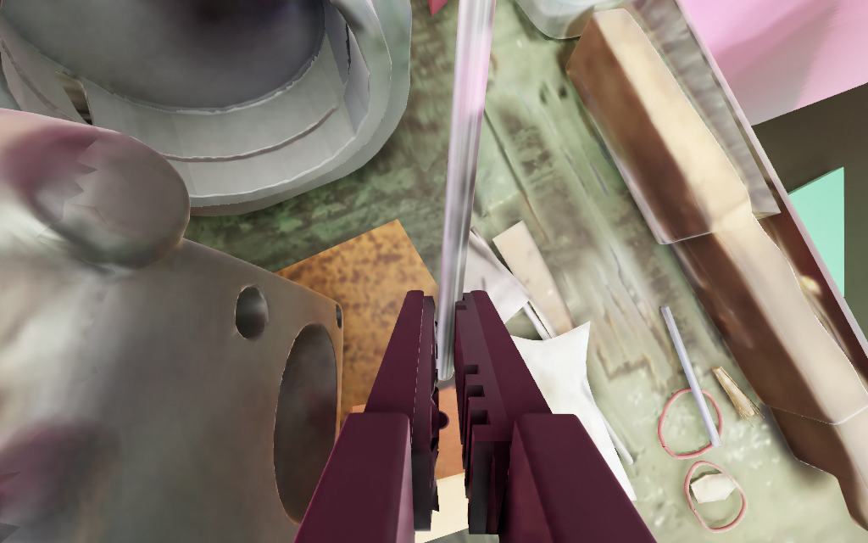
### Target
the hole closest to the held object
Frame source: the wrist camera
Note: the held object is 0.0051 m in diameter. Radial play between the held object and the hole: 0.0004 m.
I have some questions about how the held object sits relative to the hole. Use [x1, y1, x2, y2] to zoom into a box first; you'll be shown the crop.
[320, 240, 580, 500]
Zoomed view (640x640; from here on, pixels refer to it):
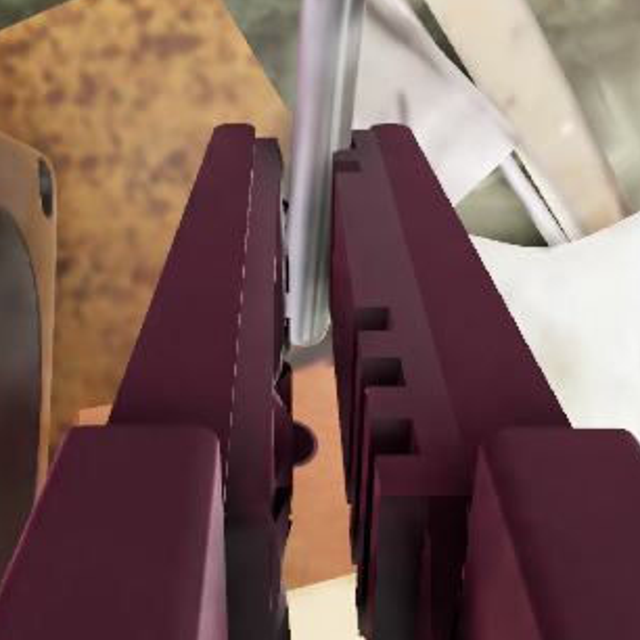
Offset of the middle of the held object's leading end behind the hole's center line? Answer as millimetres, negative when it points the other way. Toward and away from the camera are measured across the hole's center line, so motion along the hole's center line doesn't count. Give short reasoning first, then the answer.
Leading end at (303, 329), hole at (287, 442)
Gap along the axis ≈ 18.1 mm
Pushed straight in, it lands at (289, 466)
Its miss has a component of 23.8 px toward the viewer
Scale that way ≈ 7.31 px/mm
Offset = 23.8 / 7.31 = 3.3 mm
=> -3.3
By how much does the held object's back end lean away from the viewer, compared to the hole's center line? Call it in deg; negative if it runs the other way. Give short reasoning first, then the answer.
If it were straight, the held object would be seen about 52° from end-on
It's seen about 43° from end-on
Its back end leans 52 - 43 = 9° toward the viewer, so its leading end points away from the viewer
=> -9
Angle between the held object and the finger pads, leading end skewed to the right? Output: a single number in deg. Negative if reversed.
-3
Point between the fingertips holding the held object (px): (311, 203)
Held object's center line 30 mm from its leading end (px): (327, 64)
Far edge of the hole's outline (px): (290, 422)
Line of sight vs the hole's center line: 44 degrees
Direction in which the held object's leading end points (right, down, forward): [-0.05, 0.89, 0.46]
